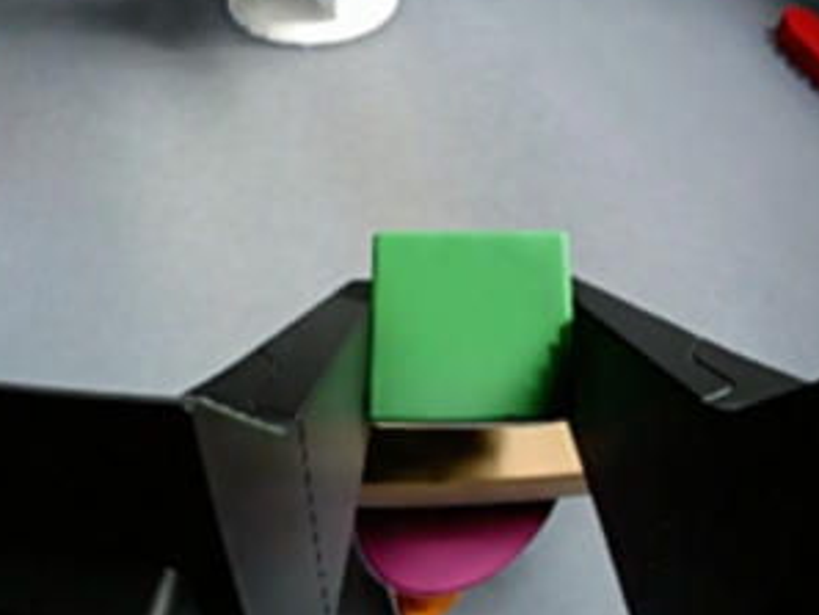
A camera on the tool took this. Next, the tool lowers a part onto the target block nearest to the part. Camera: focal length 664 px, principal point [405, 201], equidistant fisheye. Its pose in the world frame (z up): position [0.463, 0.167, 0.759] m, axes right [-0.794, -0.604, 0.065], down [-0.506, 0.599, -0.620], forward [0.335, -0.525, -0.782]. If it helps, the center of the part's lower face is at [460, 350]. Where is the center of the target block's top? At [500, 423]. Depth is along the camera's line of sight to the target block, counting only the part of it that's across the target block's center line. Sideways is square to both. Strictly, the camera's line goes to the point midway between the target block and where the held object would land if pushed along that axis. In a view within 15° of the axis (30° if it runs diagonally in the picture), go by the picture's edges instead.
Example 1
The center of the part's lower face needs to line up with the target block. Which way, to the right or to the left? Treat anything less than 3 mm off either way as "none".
right
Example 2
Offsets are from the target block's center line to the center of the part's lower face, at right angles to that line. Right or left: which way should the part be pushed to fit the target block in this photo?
It should be pushed to the right.
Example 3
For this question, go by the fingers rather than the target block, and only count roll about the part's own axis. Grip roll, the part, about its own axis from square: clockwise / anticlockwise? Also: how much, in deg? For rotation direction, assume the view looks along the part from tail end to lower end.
clockwise, 2 degrees
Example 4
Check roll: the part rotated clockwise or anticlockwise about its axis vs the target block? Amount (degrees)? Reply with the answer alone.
clockwise, 2 degrees
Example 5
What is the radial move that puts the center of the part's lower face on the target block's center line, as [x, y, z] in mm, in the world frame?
[-13.1, 3.5, 0.0]
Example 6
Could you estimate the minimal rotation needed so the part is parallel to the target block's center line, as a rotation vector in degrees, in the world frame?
[17, 7, 0]
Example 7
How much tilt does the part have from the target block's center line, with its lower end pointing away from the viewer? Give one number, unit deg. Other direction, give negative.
18
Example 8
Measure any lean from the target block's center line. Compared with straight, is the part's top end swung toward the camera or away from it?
The top end is swung toward the camera.
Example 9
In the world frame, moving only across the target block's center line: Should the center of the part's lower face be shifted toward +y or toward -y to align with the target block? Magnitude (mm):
+y, 3.5 mm
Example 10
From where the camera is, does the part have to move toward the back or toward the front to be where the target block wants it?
front
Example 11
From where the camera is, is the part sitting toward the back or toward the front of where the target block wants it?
back
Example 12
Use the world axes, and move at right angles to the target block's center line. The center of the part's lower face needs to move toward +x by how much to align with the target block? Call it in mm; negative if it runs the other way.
-13.1
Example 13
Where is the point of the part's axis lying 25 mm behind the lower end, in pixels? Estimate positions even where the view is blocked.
[471, 325]
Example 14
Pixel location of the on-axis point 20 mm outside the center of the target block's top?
[523, 381]
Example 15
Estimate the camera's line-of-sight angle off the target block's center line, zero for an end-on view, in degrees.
22 degrees
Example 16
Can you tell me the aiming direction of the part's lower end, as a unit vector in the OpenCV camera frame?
[0.02, 0.36, 0.93]
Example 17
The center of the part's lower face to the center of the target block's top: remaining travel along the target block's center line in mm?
9.0 mm
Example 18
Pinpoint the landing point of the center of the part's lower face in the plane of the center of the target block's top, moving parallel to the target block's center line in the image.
[453, 370]
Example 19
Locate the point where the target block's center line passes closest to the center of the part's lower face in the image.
[509, 406]
